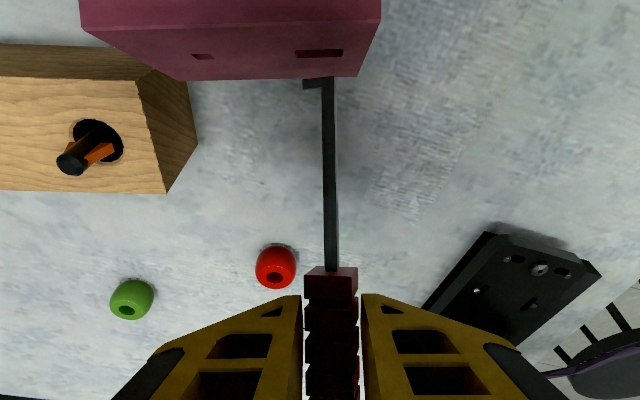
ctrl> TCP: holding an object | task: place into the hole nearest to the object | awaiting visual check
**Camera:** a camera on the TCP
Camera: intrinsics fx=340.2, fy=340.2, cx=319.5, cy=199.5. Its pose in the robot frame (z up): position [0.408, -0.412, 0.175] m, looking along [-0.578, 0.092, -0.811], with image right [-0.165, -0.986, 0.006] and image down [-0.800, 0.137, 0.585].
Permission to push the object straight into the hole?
Not yet. Swing the object's tail end 7 degrees further from the camera, pivoting on its leading end. Twist it 14 degrees clockwise, as seen from its tail end. Then slide it straight in.
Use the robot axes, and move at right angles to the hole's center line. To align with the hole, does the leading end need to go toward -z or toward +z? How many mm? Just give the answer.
+z, 0.1 mm
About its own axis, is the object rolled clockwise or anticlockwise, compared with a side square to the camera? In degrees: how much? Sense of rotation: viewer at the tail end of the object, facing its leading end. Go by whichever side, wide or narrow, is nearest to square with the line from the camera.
anticlockwise, 14 degrees
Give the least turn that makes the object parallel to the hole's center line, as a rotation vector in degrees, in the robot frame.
[-1, -7, 0]
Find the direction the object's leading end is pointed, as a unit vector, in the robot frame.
[0.80, -0.12, -0.58]
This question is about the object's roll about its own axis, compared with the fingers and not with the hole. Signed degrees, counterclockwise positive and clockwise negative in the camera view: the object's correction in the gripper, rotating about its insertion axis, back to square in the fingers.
-13°
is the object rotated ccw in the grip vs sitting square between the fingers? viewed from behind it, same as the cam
yes
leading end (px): [319, 79]
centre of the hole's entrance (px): [319, 53]
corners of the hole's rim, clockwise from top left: [294, 50], [343, 48], [342, 56], [296, 58]
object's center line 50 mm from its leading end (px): [322, 270]
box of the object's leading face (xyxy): [302, 75, 336, 82]
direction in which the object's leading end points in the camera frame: [-0.02, -1.00, 0.00]
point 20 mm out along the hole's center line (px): [320, 132]
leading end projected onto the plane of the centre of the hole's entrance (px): [318, 53]
